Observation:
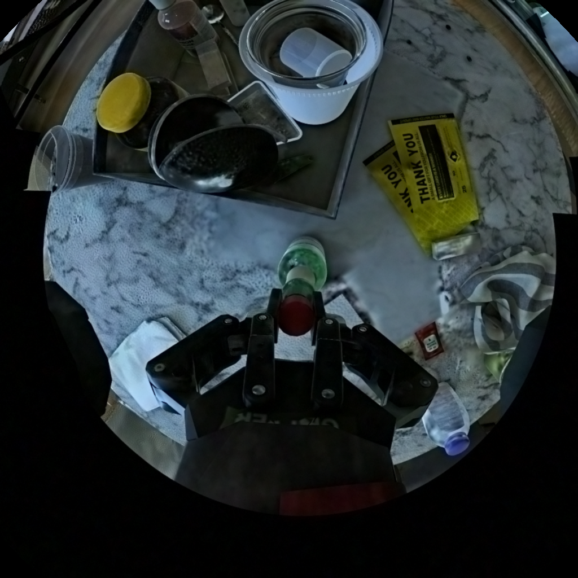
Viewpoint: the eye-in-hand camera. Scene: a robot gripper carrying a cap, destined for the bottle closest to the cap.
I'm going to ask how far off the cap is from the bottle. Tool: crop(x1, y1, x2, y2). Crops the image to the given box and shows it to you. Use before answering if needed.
crop(240, 270, 340, 370)
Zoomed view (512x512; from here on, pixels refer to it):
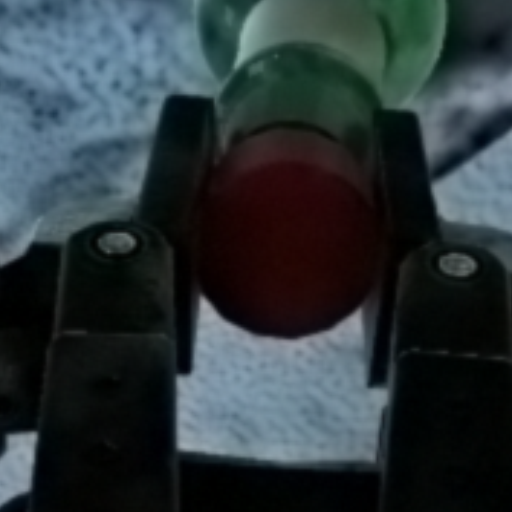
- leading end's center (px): (287, 211)
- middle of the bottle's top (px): (290, 182)
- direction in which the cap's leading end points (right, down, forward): [0.04, -0.26, 0.96]
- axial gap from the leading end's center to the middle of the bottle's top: 1.6 mm
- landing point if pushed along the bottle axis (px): (288, 206)
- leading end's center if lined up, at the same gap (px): (289, 187)
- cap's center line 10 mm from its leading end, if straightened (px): (281, 244)
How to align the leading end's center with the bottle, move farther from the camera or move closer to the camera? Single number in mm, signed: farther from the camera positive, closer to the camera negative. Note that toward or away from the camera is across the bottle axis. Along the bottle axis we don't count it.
-3.5
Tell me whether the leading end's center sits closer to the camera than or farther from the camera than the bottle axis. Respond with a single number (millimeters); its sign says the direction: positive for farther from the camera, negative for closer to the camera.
3.5
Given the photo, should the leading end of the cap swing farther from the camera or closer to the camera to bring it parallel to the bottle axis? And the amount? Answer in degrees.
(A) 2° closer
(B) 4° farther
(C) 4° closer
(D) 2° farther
C
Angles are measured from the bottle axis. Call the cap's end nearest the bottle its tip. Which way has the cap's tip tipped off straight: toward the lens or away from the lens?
Away from the lens, by 4°.
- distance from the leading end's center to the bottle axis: 3.5 mm
